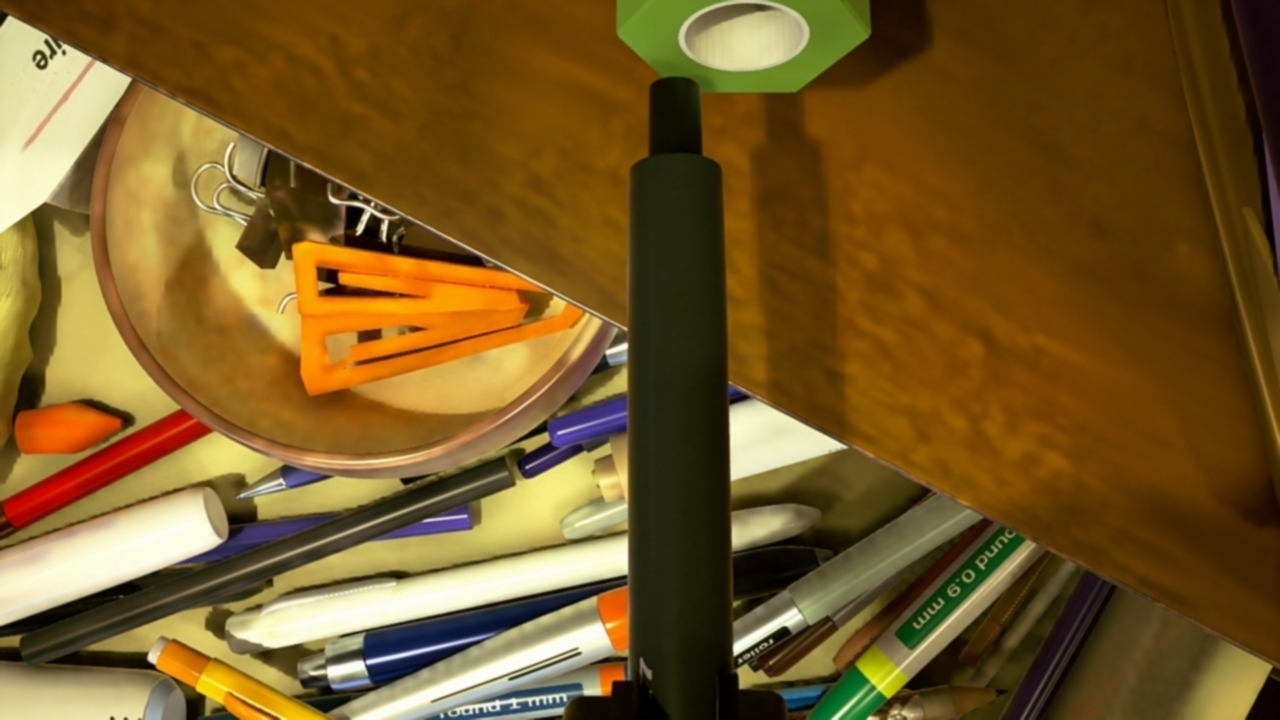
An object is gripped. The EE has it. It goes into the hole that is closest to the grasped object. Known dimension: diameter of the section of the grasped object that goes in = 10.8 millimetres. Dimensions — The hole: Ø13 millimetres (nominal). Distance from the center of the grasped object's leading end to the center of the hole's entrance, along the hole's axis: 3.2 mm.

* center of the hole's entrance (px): (743, 36)
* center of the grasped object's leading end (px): (674, 86)
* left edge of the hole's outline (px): (684, 38)
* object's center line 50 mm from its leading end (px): (679, 531)
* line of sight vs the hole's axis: 58°
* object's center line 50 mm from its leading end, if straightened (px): (677, 524)
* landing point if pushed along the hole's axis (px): (674, 61)
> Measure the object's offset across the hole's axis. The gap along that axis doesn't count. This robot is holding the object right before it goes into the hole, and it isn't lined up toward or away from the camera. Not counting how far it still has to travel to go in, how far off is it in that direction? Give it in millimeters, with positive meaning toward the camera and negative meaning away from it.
-4.7 mm
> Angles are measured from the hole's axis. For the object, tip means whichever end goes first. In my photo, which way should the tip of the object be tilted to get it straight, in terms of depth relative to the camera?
Away from the camera
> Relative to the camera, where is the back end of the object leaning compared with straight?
Away from the camera
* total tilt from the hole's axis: 5°
